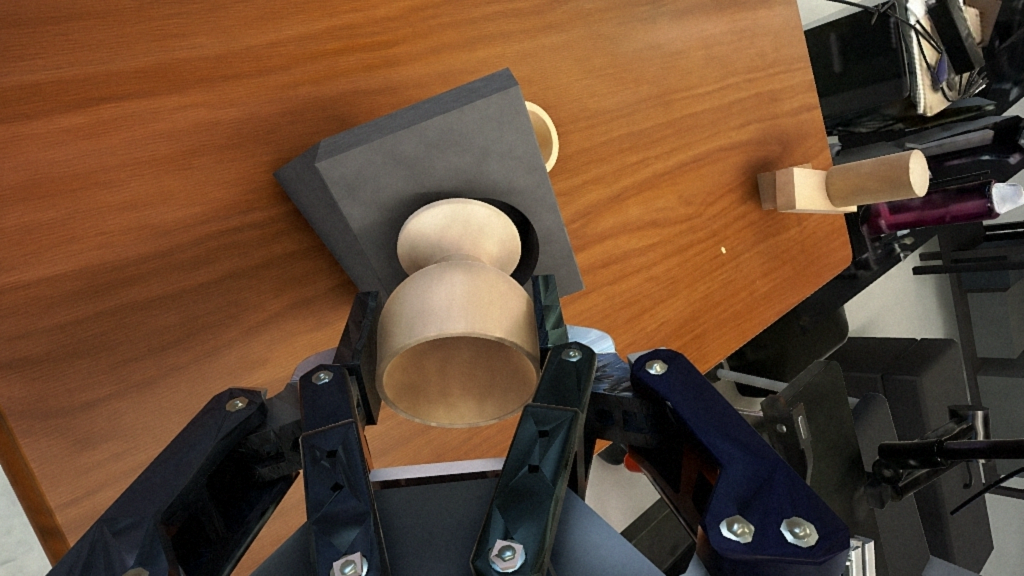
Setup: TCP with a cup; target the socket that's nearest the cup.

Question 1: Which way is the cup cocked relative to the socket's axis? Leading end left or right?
Right
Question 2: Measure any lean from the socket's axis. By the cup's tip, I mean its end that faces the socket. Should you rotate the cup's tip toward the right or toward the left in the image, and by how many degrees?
Toward the left, 7°
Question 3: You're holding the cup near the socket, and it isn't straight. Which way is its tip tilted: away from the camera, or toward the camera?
toward
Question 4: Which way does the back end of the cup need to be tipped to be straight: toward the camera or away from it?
The back end needs to be tipped toward the camera.
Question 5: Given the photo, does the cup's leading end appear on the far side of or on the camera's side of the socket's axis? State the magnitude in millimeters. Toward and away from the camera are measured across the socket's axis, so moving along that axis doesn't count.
Camera's side, 9 mm
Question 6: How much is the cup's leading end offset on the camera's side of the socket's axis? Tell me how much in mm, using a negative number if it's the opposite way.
9
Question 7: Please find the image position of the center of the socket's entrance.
(478, 254)
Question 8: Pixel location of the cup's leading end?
(459, 244)
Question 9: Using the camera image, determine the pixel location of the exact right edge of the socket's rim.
(538, 242)
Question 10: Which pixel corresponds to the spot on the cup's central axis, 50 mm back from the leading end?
(460, 363)
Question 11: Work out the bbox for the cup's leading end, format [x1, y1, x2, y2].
[398, 196, 519, 285]
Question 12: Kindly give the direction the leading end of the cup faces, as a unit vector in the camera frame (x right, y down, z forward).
[-0.07, -0.73, 0.68]
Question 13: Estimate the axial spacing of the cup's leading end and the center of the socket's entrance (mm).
7 mm
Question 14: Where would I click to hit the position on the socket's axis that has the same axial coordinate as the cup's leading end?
(480, 264)
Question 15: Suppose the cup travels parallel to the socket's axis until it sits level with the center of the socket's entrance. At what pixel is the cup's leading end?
(457, 235)
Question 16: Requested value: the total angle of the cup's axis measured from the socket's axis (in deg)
15°
